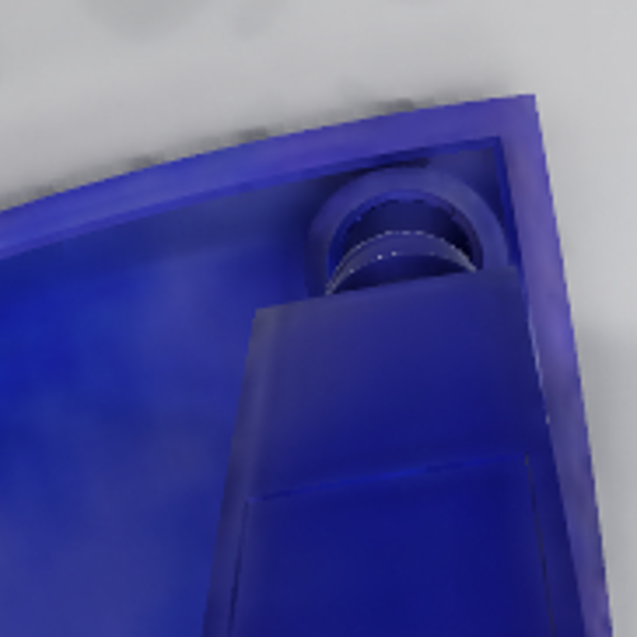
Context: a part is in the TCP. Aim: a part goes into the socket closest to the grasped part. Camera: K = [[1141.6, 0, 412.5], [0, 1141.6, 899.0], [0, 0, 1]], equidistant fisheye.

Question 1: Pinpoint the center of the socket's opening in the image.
(405, 264)
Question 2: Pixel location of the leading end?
(404, 294)
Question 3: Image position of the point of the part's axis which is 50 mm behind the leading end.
(411, 514)
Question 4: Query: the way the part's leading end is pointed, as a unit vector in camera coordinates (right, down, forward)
[-0.02, -0.85, 0.53]
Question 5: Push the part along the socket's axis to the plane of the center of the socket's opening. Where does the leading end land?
(408, 285)
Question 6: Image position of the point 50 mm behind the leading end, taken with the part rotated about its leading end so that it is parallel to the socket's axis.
(394, 319)
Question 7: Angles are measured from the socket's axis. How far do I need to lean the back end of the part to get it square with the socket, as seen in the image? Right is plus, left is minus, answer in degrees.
-2°
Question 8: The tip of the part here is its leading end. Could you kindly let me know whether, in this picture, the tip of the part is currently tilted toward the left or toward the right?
The tip is tilted toward the left.
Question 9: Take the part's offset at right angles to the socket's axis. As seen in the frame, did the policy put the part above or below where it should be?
Below
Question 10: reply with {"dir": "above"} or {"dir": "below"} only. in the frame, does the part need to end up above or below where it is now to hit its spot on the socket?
{"dir": "above"}
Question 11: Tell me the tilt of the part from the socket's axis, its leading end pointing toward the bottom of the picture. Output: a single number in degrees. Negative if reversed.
-25
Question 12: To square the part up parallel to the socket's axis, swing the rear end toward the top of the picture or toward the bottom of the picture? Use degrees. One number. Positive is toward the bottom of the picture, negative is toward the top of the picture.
-25
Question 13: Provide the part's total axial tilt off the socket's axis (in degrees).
25 degrees
